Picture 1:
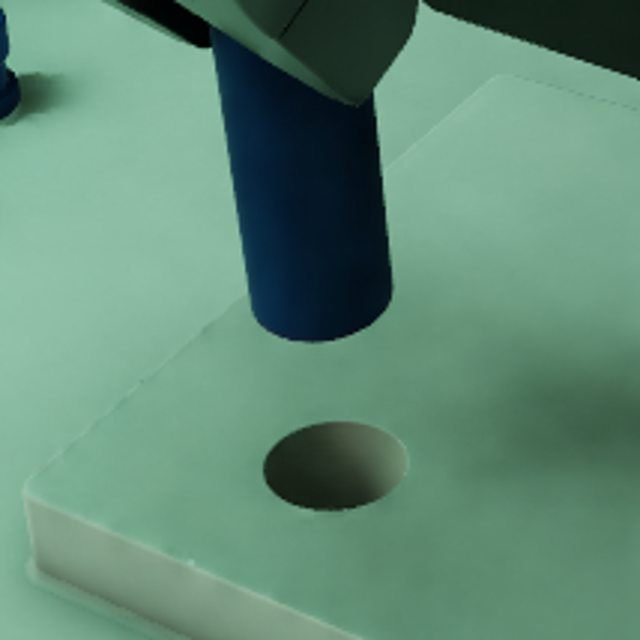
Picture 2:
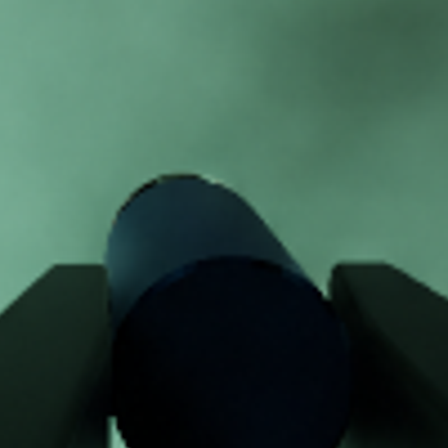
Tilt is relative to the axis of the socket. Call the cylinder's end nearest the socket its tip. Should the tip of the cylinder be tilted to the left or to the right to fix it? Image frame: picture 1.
The tip should be tilted to the left.

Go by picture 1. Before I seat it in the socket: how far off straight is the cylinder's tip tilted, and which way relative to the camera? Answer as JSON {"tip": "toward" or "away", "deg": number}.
{"tip": "away", "deg": 6}
